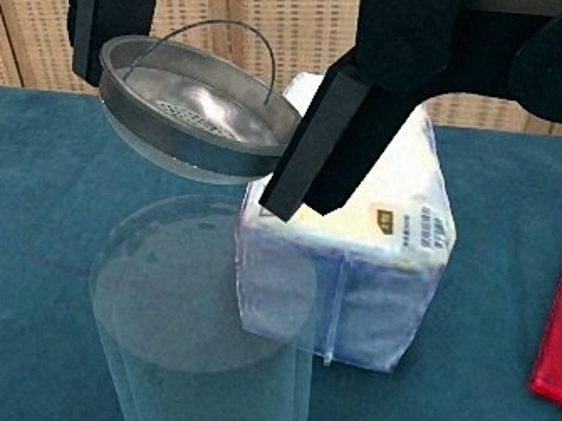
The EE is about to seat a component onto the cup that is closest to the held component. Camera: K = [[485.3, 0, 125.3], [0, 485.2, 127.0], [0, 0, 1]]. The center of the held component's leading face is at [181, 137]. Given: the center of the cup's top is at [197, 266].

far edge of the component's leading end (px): [175, 101]
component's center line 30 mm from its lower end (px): [233, 26]
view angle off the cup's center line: 41 degrees
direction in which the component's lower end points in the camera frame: [-0.33, 0.82, 0.47]
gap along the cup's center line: 46.6 mm
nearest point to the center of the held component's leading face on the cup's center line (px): [183, 137]
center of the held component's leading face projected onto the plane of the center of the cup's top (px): [196, 265]
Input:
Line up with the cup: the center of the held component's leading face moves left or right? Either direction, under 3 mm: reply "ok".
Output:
ok
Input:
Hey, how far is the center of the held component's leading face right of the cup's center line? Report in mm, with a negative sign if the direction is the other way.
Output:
-0.5
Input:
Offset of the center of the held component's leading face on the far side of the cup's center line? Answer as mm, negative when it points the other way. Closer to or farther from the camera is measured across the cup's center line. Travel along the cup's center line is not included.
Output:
0.1
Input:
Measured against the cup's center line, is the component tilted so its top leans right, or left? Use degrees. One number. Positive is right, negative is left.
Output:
28
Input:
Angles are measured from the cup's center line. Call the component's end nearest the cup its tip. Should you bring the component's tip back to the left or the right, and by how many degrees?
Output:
The right, 28°
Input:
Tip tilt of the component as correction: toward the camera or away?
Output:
As correction, the tip should be tilted 4° away from the camera.
